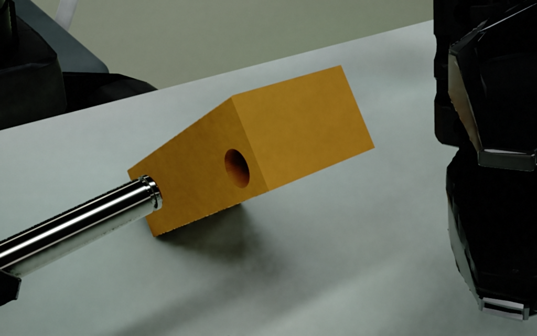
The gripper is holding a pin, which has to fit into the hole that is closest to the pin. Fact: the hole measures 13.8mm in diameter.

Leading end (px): (153, 191)
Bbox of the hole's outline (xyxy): [224, 148, 249, 188]
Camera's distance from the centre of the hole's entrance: 20.4 cm
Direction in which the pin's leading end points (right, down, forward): [0.75, -0.39, 0.53]
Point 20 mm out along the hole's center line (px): (186, 187)
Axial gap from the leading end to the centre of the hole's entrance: 0.0270 m

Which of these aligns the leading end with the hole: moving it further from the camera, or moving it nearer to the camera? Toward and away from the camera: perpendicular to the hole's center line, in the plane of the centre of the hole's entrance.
Nearer

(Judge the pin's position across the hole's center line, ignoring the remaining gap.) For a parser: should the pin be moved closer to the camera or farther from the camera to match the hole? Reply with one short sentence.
It should be moved closer to the camera.

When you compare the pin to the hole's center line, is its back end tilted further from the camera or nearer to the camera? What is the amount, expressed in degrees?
Further, 2.3°

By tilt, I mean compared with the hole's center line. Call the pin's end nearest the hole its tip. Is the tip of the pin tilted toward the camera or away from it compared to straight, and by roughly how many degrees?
Toward the camera, 2.3°

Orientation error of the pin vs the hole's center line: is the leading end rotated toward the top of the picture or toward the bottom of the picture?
Up

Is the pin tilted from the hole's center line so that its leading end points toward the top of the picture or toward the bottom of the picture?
Up

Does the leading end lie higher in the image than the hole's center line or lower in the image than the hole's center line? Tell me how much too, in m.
Higher, 0.0025 m

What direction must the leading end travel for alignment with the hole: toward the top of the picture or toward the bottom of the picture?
Down
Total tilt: 6.1°
